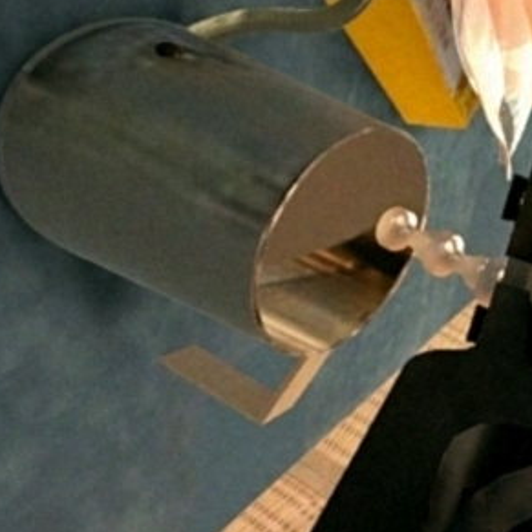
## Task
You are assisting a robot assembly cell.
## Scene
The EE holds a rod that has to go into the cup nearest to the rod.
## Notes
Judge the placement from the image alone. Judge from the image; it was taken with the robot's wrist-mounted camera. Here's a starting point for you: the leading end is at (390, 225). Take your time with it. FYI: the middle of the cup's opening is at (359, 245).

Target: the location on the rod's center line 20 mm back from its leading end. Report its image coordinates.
(448, 256)
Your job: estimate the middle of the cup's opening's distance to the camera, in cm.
13.5 cm
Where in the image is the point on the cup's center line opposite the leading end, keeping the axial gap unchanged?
(376, 253)
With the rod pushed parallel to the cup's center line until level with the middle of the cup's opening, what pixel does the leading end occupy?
(373, 217)
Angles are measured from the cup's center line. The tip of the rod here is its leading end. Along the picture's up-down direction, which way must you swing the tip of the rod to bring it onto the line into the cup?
Downward
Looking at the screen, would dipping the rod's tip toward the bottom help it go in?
Yes
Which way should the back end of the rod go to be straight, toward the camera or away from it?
Away from the camera, by 7°.
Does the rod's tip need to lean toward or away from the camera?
It needs to lean toward the camera.
